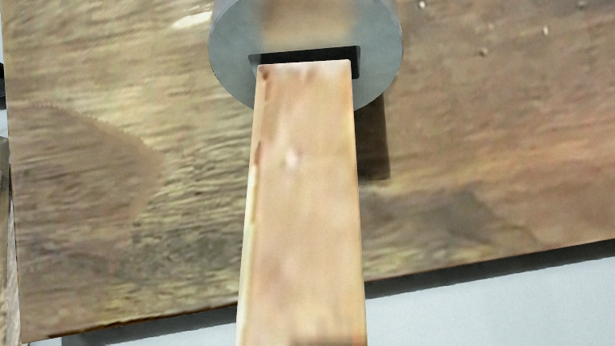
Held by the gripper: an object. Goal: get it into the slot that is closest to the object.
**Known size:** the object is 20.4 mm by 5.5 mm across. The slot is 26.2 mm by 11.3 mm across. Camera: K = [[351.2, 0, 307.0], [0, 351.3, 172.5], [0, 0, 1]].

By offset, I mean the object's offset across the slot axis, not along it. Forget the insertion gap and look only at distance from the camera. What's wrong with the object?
Too close to the camera.
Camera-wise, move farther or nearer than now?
Farther
